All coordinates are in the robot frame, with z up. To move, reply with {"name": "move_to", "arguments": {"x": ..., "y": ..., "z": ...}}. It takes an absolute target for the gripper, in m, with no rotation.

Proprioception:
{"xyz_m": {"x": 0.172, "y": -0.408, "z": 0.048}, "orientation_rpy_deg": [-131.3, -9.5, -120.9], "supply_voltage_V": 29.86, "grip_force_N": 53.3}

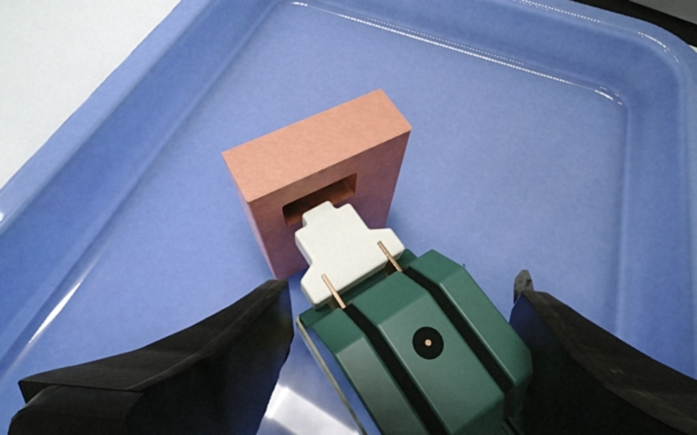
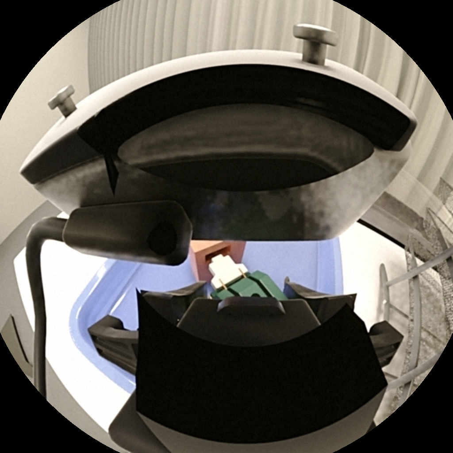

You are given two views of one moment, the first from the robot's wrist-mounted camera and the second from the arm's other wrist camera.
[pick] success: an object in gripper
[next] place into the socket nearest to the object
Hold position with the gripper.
{"name": "move_to", "arguments": {"x": 0.172, "y": -0.408, "z": 0.048}}
